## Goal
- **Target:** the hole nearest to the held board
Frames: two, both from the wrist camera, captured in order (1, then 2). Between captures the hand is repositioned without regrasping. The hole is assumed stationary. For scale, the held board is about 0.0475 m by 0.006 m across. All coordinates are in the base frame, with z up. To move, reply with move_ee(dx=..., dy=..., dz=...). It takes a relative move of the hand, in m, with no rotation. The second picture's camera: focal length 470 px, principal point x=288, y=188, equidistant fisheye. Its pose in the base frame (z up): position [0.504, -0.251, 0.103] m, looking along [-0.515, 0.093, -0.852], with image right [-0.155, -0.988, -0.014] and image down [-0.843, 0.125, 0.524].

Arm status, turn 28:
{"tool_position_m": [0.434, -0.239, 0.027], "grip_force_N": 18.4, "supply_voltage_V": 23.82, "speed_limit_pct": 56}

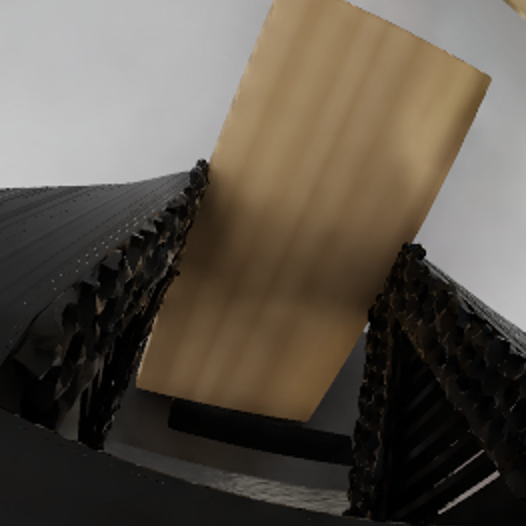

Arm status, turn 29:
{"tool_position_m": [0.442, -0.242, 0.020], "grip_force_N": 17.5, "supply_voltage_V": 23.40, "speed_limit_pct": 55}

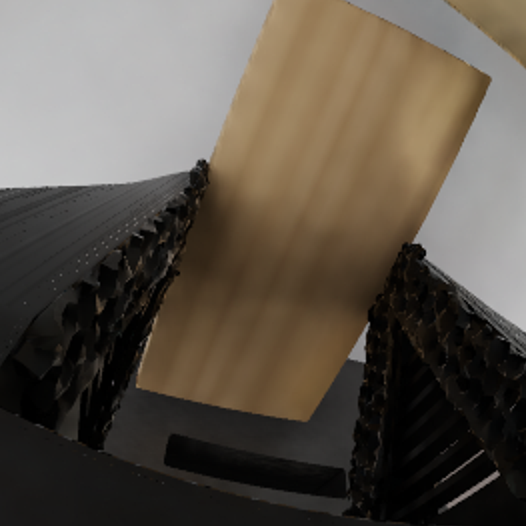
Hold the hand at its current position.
move_ee(dx=0.000, dy=0.000, dz=0.000)

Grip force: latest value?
17.5 N

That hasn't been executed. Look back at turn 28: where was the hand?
[0.434, -0.239, 0.027]
